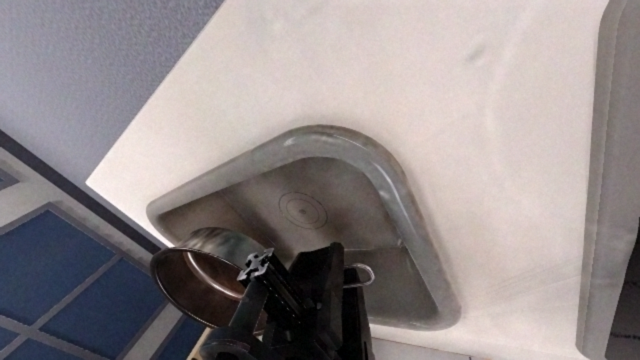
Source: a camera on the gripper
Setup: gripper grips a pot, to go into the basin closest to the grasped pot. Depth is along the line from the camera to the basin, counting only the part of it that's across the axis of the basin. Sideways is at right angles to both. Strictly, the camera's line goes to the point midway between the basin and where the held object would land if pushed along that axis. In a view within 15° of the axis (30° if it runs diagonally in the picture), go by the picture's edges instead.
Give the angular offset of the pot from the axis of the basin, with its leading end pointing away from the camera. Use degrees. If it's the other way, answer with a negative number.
11.5
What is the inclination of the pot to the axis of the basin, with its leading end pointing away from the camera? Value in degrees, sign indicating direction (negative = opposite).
11.5
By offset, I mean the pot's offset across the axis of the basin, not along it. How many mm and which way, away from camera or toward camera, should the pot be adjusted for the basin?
13.8 mm toward the camera.
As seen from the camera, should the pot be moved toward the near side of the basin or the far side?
near
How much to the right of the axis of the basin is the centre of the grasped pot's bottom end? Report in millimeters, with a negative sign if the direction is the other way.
-28.1
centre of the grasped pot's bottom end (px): (235, 265)
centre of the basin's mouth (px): (273, 266)
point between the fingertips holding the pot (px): (330, 262)
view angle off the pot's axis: 61.1°
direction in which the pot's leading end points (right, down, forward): [0.21, -0.48, 0.85]
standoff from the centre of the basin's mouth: 8.4 mm
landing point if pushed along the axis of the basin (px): (241, 256)
